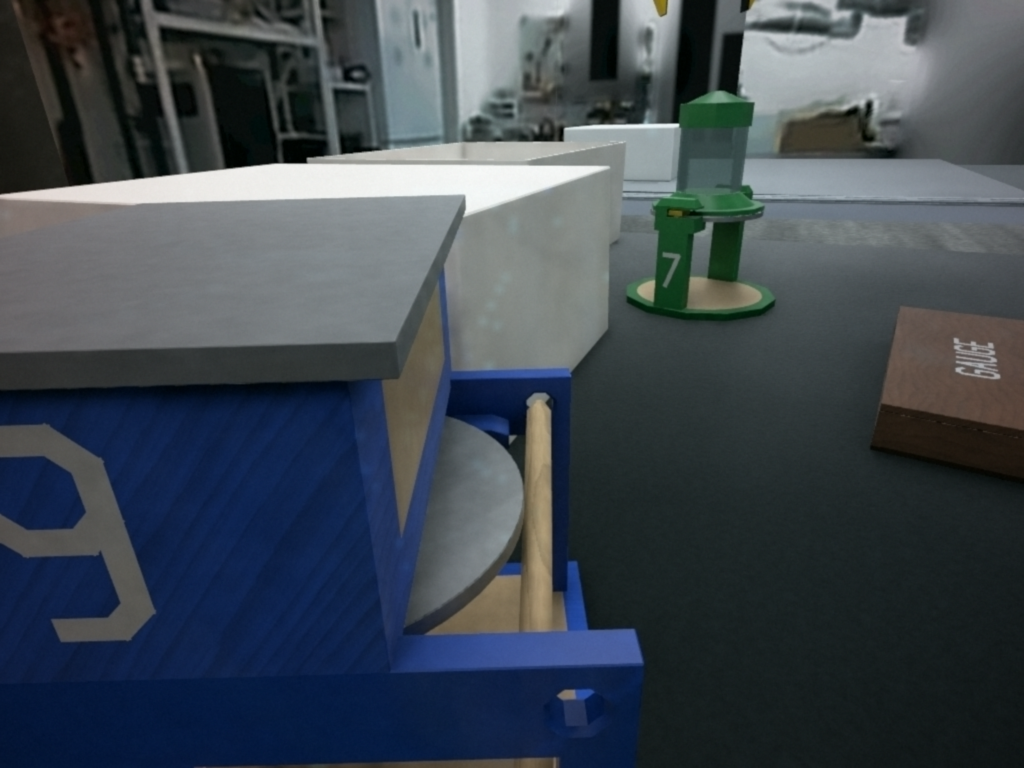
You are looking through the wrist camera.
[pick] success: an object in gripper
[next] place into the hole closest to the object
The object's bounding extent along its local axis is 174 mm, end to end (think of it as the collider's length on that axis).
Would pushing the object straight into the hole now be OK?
No. Swing the object's back end 5 deg right and 14 deg toward the camera, pivoting on its leading end. Move the object 2.8 mm away from the camera. Then guide it straight in.
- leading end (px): (539,402)
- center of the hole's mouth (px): (540,406)
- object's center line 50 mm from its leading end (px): (537,517)
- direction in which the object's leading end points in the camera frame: [0.04, -0.63, 0.78]
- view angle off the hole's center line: 27 deg
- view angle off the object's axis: 41 deg
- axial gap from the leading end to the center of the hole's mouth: 2.6 mm
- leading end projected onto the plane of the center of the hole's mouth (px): (538,399)
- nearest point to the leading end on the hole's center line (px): (540,409)
